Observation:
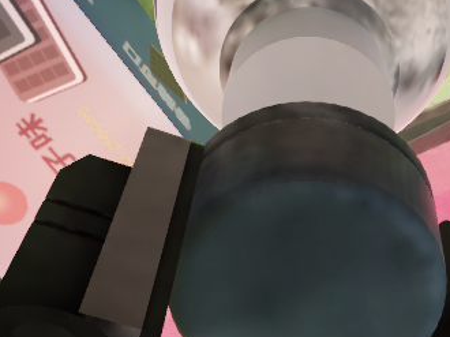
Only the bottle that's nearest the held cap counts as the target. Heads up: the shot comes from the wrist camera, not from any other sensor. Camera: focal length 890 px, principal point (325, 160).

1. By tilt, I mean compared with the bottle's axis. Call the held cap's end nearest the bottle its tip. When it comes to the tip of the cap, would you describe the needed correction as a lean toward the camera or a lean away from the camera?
Away
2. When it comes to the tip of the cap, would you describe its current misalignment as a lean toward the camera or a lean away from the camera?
Toward
